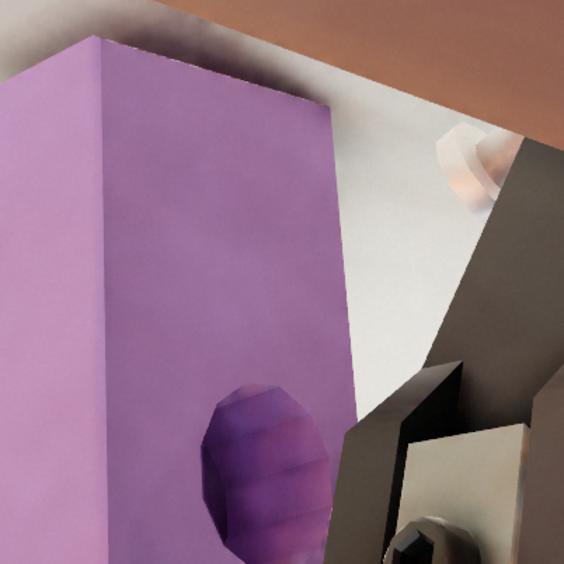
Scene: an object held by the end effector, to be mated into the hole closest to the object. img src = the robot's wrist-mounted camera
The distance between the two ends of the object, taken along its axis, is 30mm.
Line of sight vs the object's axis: 71 degrees
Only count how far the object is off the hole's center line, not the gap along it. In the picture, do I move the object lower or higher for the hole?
Move it lower in the picture.
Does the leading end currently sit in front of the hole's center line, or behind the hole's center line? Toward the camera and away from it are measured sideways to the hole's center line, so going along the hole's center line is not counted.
In front
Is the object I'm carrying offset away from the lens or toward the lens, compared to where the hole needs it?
It's offset toward the lens.
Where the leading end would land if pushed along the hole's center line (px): [208, 294]
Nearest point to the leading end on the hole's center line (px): [552, 388]
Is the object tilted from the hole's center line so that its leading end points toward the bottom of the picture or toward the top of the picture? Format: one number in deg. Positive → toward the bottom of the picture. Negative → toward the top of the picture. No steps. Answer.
18
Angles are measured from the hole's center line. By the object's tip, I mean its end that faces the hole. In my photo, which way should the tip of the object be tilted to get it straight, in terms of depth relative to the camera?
Away from the camera
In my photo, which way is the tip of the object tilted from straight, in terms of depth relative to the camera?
Toward the camera
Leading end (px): [478, 188]
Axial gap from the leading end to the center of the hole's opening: 30.7 mm
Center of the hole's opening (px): [268, 476]
